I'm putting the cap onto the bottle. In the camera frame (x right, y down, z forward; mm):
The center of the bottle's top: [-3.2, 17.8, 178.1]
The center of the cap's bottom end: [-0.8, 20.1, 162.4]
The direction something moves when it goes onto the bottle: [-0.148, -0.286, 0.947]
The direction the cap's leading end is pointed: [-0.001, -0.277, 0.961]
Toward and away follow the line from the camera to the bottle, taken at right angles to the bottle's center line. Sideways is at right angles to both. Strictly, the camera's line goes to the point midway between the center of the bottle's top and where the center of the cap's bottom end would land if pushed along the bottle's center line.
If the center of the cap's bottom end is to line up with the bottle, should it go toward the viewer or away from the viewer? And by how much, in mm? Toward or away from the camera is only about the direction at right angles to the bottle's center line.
2 mm away
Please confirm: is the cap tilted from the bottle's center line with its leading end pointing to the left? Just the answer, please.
no
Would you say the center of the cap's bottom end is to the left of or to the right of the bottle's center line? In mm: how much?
1 mm right
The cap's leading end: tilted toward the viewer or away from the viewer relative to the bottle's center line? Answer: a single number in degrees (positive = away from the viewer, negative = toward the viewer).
3.3
